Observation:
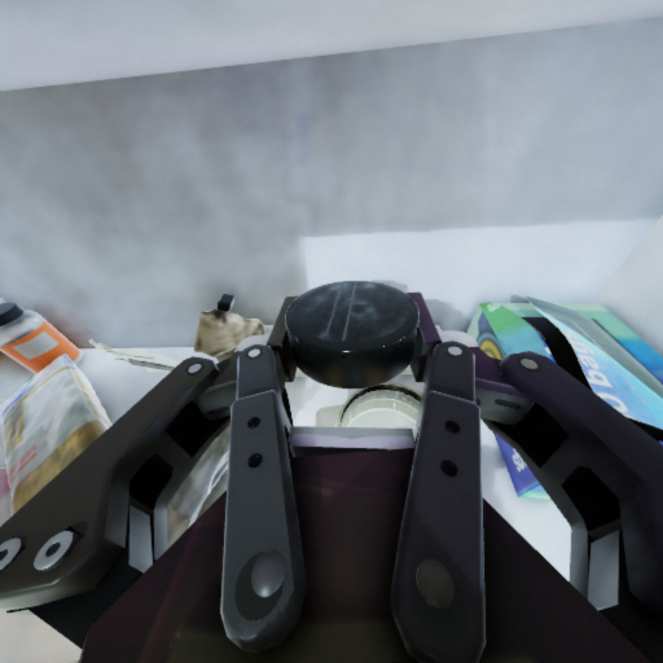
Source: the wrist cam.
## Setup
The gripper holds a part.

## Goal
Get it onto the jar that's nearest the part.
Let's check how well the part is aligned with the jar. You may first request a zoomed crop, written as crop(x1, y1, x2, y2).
crop(130, 250, 460, 580)
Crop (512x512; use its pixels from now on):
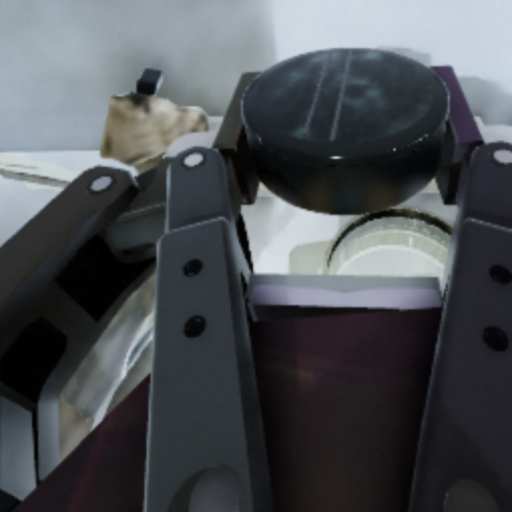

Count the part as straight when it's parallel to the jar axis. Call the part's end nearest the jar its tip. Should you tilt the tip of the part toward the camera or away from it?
away

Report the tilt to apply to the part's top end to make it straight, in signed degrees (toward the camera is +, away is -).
+7°

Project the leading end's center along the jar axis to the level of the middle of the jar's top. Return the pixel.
x=345, y=195

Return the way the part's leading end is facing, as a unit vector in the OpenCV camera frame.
[0.08, 0.81, 0.59]

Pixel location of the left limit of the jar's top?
x=321, y=264

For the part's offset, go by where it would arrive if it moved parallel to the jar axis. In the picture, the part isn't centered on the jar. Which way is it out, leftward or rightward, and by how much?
Leftward, 20.3 mm

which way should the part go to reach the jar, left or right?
right

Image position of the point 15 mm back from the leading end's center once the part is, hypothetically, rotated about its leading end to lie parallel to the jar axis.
x=343, y=106

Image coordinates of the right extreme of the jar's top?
x=498, y=289

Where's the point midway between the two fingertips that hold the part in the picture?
x=344, y=90

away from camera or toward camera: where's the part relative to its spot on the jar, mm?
away from camera, 25.8 mm

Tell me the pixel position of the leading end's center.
x=344, y=145

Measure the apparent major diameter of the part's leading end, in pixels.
188 px

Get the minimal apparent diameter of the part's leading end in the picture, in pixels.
120 px

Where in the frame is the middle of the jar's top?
x=406, y=276

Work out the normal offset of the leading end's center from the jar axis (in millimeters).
32.9 mm
